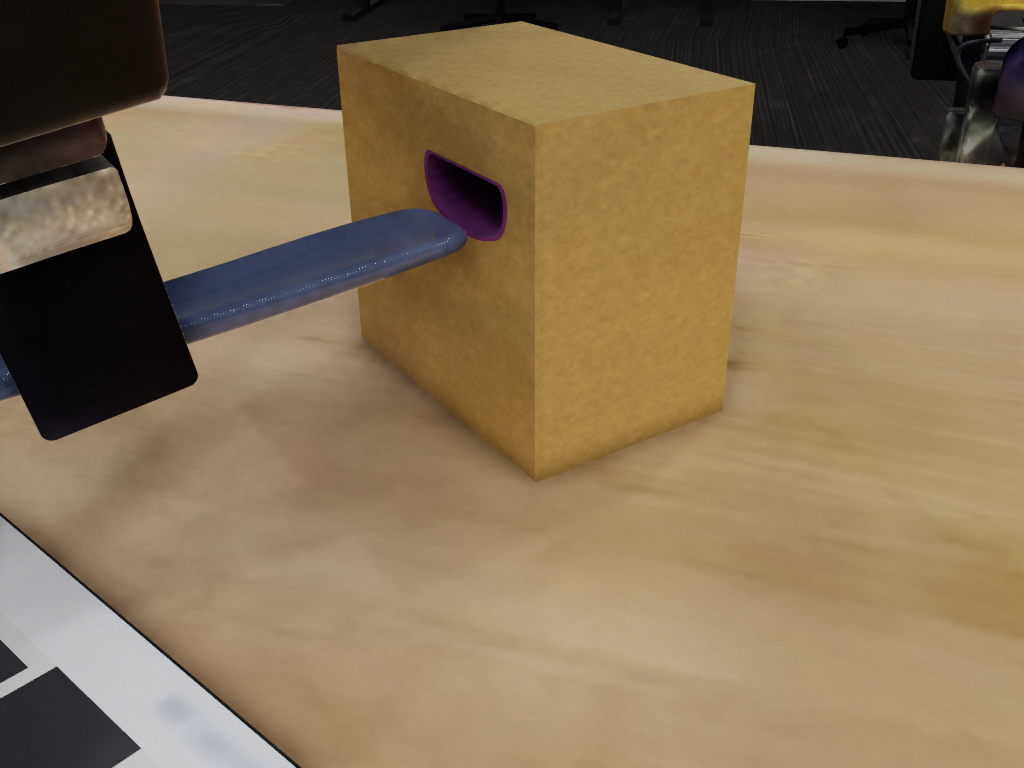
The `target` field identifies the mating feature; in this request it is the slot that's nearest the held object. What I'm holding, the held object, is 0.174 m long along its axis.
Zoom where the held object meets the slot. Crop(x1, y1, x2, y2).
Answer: crop(140, 0, 620, 480)
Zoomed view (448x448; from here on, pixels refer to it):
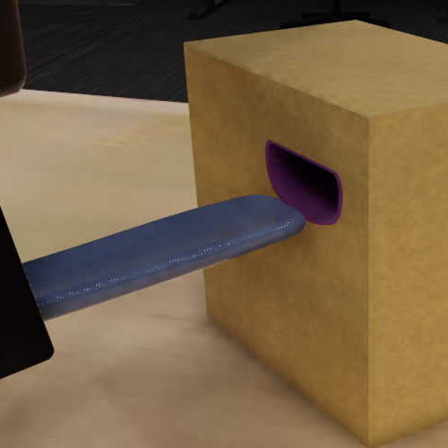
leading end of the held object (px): (294, 210)
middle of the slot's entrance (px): (302, 187)
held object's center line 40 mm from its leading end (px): (80, 281)
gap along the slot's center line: 1.6 mm
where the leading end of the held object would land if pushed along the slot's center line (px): (302, 209)
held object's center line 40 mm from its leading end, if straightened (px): (76, 261)
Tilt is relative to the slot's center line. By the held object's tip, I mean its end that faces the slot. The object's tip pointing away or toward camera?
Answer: toward
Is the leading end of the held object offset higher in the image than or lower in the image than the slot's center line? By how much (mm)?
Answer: lower, 3.7 mm
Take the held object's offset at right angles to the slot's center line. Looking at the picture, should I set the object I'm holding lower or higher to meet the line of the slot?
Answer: higher
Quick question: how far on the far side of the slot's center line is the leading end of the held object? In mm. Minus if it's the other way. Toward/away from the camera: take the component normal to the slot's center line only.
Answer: 1.9
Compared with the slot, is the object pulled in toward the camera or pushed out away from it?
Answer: Pushed out
